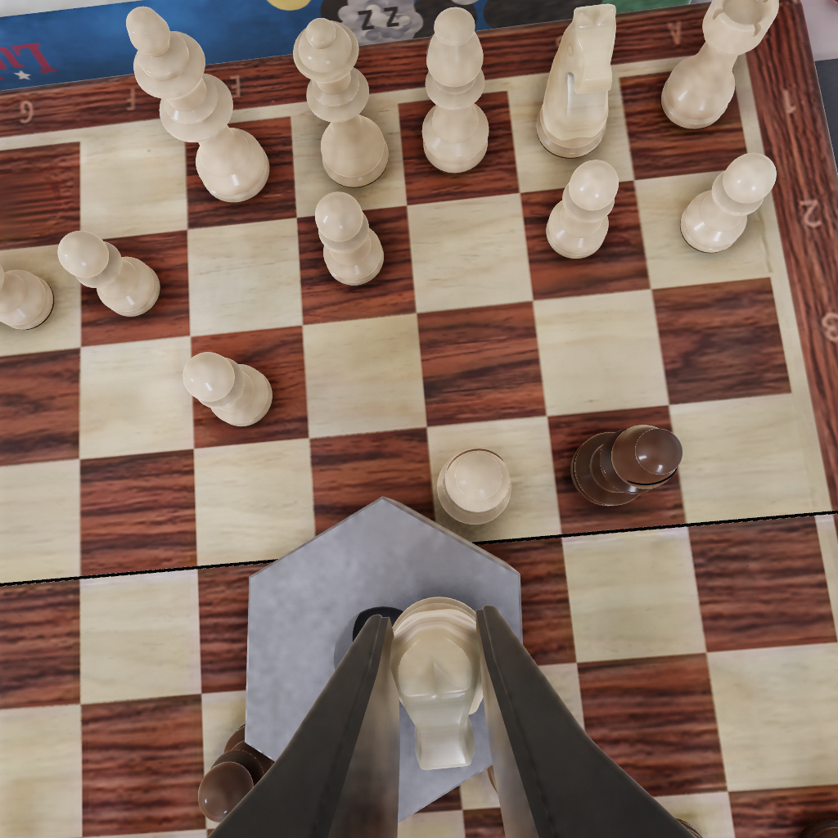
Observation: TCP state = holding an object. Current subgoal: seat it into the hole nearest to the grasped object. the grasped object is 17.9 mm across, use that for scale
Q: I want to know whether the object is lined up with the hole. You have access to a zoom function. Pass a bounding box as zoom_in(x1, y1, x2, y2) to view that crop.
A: zoom_in(250, 458, 630, 838)
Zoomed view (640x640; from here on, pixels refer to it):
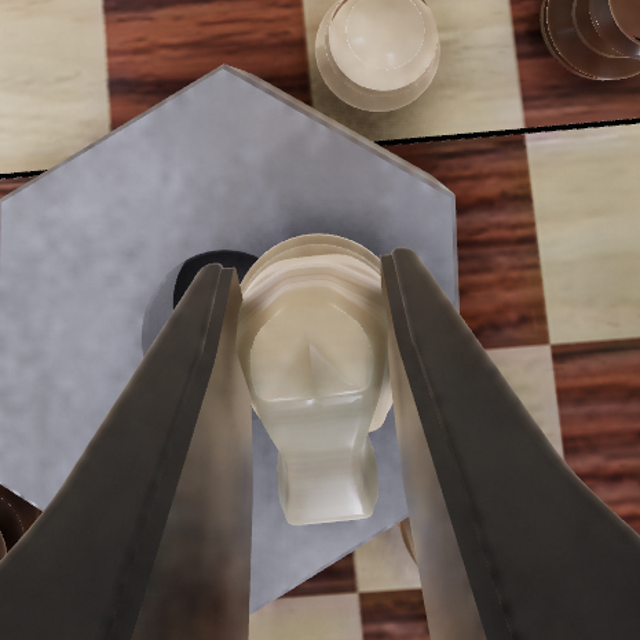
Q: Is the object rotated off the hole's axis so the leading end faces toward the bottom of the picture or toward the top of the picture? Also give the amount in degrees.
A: 1 deg up
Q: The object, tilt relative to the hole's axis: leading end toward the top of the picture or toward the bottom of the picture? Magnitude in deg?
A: 1 deg up
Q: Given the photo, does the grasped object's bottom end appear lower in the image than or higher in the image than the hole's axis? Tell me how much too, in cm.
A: 0.33 cm higher
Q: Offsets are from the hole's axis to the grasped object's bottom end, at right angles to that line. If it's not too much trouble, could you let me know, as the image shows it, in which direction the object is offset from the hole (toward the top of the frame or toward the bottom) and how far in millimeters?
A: Toward the top of the frame, 3.3 mm
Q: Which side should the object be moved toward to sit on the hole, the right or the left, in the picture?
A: left
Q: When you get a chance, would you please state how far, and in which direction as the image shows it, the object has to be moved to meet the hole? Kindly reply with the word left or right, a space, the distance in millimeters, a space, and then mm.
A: left 10.8 mm
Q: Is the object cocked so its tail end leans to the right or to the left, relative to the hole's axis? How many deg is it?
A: 1 deg right
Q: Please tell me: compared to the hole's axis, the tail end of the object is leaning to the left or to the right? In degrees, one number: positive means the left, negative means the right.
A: -1
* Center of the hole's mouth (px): (224,336)
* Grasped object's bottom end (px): (319,321)
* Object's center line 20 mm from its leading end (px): (318,372)
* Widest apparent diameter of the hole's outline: 176 px
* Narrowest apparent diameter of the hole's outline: 166 px
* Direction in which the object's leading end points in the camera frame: [0.03, 0.14, 0.99]
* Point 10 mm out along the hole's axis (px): (213,357)
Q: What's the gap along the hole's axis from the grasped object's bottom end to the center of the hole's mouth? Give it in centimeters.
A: Unclear when looking along the axis: about 0.00 to 1.30 cm. A look from the side would help.
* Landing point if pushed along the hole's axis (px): (321,306)
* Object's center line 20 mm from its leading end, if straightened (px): (312,367)
